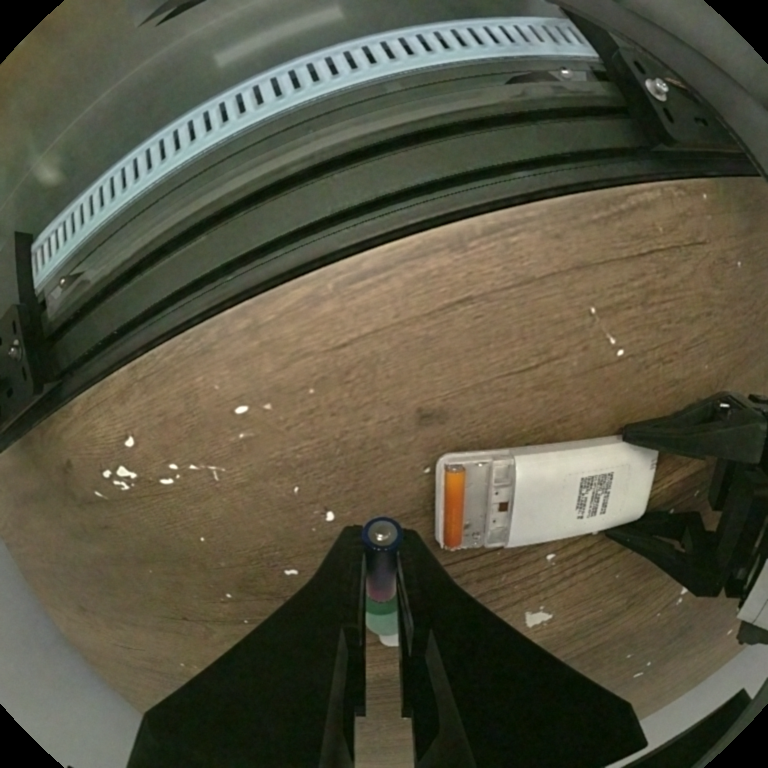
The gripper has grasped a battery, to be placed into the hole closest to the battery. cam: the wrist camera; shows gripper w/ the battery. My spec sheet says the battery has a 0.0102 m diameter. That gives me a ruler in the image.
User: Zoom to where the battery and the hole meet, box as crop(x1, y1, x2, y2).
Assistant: crop(330, 540, 450, 660)
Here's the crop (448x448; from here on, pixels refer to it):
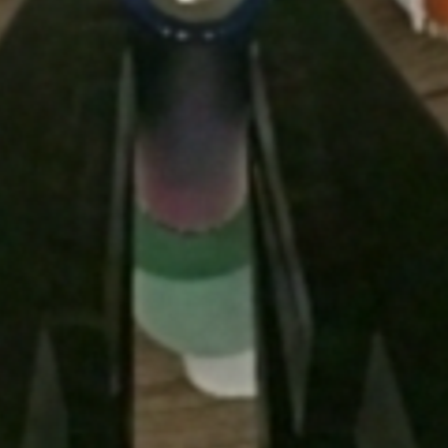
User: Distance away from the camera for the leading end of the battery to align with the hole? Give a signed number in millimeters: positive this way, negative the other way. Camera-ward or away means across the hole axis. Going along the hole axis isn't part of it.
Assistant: 7.4
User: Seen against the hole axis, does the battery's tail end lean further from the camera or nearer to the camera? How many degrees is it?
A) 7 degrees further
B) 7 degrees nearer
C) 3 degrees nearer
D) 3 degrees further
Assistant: C
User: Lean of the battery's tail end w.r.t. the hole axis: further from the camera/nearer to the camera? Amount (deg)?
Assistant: Nearer, 3 degrees
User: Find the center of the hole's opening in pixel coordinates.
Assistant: (191,186)
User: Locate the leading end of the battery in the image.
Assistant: (191,184)
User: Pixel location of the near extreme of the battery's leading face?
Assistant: (203,232)
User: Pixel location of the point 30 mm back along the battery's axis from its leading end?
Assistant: (195,56)
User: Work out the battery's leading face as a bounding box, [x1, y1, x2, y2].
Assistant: [137, 136, 246, 233]
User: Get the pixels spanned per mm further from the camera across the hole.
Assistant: 8.1
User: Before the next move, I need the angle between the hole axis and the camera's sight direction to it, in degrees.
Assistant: 22 degrees
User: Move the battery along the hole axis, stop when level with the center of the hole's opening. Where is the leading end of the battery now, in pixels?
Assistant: (206,245)
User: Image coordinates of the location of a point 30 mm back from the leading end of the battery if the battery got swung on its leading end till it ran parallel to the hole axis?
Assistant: (159,45)
